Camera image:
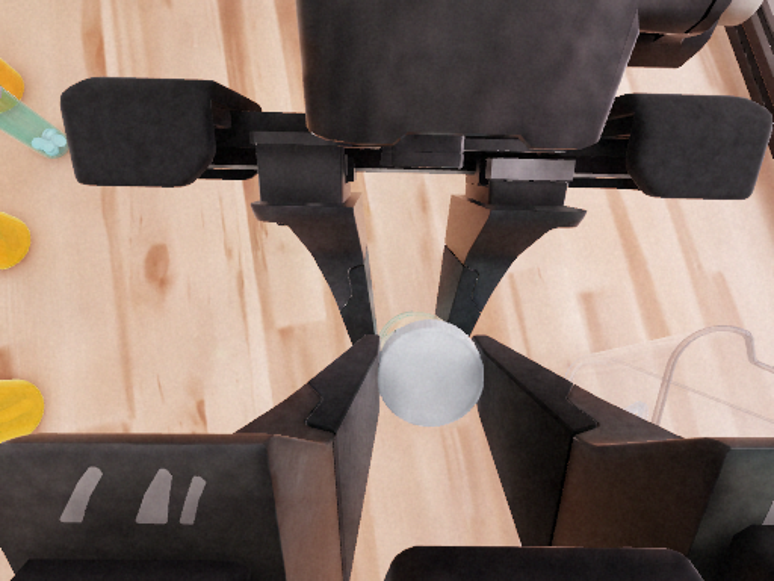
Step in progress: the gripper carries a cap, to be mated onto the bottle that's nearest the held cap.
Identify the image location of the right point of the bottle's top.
(459, 352)
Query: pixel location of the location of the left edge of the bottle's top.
(378, 352)
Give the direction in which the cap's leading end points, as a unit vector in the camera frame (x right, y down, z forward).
[0.03, -0.22, 0.98]
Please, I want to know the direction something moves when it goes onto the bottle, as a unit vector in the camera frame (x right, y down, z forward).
[-0.05, 0.16, 0.99]
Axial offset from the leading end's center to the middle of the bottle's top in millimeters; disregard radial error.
Hard to tell from nearly end-on: probably 4 to 16 mm. A side view would settle it.
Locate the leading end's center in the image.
(428, 367)
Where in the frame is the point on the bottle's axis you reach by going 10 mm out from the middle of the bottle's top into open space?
(424, 352)
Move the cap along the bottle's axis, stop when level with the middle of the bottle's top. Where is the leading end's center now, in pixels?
(423, 366)
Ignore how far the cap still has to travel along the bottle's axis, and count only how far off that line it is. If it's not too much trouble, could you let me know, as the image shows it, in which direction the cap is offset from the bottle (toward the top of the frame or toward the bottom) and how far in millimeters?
Toward the bottom of the frame, 4 mm
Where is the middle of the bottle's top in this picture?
(419, 352)
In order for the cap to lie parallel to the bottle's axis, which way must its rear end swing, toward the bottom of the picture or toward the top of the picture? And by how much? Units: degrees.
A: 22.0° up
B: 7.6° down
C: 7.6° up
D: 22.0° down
A
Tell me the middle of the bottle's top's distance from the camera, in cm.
11.1 cm
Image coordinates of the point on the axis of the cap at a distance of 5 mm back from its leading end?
(430, 376)
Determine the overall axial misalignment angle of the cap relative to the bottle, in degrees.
22.4°
